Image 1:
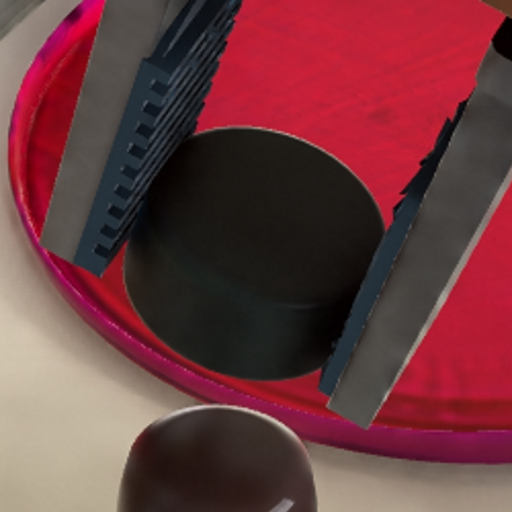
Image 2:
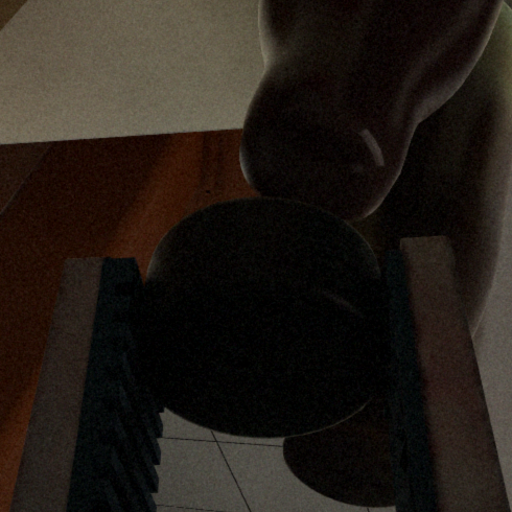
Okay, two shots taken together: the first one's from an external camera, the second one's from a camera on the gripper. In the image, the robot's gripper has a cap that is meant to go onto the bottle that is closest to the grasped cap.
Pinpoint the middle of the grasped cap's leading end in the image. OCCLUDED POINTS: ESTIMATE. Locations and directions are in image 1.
(239, 290)
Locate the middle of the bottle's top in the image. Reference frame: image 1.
(220, 455)
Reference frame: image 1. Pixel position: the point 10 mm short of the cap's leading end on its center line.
(260, 238)
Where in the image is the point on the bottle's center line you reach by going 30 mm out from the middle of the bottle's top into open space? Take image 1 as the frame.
(230, 284)
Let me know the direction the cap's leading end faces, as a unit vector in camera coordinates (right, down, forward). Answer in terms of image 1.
[-0.28, 0.65, 0.71]
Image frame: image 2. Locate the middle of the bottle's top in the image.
(310, 176)
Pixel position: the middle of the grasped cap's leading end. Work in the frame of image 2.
(264, 282)
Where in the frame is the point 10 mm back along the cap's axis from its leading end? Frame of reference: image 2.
(261, 339)
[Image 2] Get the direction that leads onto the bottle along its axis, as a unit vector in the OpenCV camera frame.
[0.27, -0.68, 0.68]
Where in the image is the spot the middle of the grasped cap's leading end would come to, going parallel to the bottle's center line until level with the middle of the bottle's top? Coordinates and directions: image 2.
(311, 162)
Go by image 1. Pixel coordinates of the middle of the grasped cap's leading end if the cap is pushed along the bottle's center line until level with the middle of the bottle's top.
(230, 443)
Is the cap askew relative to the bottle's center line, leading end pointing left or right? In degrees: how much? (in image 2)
13.3° left
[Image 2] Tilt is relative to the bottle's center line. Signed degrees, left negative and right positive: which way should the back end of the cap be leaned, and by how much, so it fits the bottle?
-13.3°
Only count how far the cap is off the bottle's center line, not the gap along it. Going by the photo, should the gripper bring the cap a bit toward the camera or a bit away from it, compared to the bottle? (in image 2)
A bit away from the camera, 2.7 mm.
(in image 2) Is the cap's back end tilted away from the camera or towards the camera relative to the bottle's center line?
Towards
